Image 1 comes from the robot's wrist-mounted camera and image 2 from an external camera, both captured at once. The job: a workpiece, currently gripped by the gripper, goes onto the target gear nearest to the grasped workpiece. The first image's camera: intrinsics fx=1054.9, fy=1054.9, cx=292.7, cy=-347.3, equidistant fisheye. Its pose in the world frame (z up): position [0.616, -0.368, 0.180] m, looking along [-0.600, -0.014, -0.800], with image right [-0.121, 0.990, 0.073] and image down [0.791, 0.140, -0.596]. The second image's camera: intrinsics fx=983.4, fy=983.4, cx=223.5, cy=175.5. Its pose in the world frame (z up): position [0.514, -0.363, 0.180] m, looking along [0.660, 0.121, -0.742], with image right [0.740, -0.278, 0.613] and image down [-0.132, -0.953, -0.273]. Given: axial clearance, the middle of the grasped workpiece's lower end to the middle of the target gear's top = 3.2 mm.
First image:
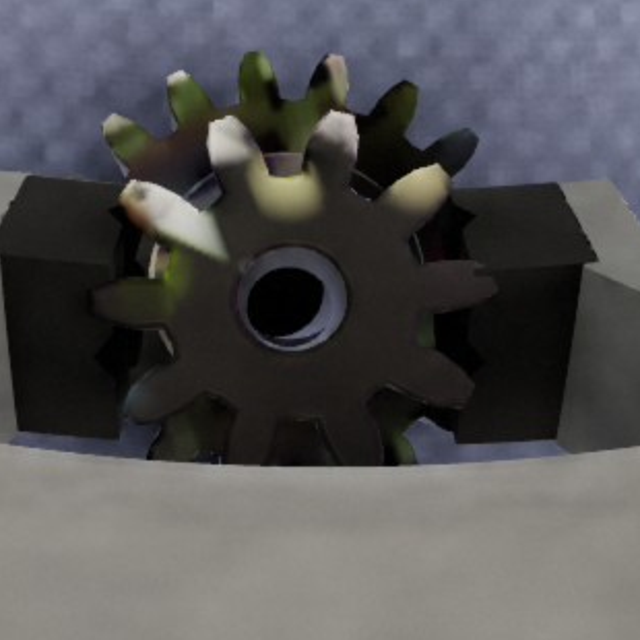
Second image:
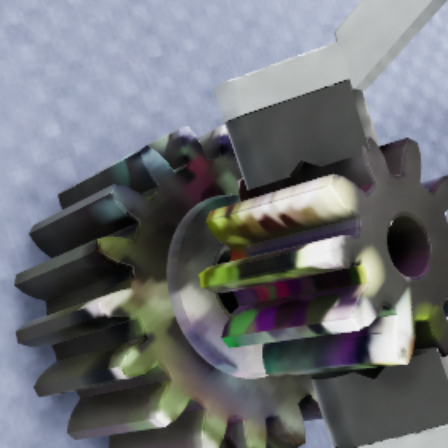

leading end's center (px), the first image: [289, 307]
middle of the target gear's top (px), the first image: [289, 281]
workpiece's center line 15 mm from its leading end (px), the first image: [290, 302]
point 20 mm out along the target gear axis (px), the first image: [307, 270]
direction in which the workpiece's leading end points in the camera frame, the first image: [-0.01, 0.60, 0.80]
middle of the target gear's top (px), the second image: [251, 282]
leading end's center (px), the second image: [278, 273]
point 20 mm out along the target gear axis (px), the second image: [347, 252]
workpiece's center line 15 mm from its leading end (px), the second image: [352, 258]
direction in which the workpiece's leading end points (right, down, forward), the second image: [-0.63, 0.21, 0.75]
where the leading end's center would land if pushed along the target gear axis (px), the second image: [264, 278]
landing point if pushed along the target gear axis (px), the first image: [286, 307]
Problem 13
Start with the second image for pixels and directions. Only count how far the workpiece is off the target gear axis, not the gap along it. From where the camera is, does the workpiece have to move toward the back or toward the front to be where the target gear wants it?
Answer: front
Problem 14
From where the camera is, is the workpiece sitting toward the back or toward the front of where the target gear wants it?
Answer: back
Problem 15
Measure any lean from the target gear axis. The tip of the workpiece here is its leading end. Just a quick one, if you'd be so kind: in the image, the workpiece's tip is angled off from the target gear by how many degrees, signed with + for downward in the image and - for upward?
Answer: -4°
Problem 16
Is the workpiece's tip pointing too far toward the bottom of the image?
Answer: No
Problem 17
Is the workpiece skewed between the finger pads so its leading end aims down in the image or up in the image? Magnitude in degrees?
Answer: 0 degrees
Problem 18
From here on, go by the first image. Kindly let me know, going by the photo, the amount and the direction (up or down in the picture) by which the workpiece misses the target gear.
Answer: Down, 2.7 mm
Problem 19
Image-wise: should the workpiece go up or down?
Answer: Up
